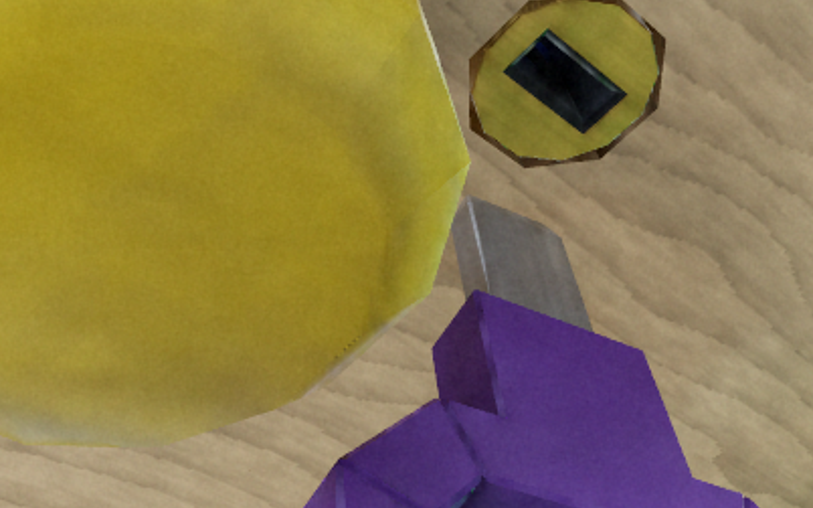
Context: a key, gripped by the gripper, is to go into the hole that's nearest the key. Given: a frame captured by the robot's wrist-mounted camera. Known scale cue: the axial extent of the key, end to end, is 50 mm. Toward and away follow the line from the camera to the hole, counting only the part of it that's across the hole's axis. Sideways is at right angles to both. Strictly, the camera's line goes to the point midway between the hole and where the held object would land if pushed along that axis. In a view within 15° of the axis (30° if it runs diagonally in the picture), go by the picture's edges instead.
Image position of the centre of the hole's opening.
(565, 84)
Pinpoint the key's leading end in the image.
(501, 214)
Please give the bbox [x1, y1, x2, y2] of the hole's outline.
[510, 35, 617, 125]
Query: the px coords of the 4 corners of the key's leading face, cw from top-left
(465, 185), (552, 221), (536, 242), (450, 207)
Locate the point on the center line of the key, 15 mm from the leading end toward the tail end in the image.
(538, 346)
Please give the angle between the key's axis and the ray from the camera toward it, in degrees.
38
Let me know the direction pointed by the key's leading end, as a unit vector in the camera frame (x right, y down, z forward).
[-0.12, -0.53, 0.84]
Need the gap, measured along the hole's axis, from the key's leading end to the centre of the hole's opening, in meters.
0.018
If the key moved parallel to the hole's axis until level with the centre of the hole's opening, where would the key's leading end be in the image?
(461, 94)
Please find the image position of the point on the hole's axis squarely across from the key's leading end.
(623, 200)
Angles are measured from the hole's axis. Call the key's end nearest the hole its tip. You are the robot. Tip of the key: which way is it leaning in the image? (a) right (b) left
a
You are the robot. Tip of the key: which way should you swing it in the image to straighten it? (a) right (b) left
b
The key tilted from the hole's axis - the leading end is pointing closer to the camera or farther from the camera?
Farther
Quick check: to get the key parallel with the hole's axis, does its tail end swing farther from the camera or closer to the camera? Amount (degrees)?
4° farther
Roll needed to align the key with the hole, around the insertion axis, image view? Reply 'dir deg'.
cw 15
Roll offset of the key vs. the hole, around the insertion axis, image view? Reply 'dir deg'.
ccw 15
